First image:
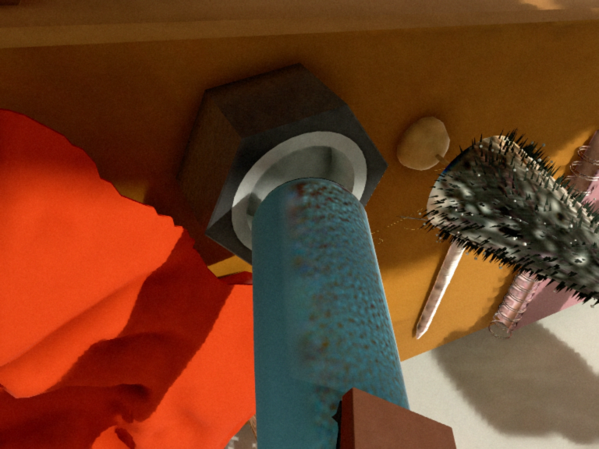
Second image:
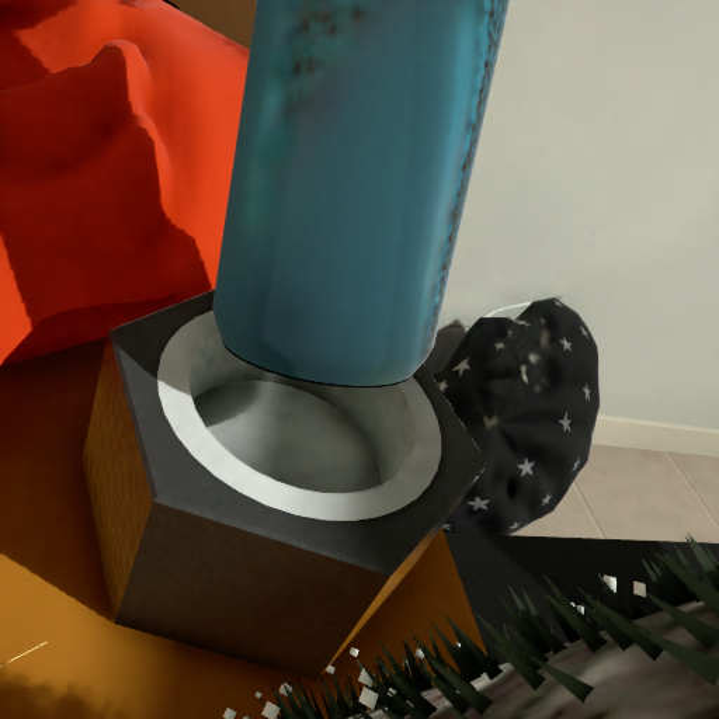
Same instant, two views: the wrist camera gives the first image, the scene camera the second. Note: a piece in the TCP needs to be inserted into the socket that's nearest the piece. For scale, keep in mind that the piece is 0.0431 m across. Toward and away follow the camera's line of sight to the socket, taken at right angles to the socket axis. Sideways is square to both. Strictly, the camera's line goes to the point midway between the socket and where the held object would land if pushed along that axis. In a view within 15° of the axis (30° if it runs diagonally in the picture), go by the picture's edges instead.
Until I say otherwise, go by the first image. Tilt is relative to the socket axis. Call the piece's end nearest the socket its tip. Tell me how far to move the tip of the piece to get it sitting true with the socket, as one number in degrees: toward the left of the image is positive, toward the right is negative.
20.3°

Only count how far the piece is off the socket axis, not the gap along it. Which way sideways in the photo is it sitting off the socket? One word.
left
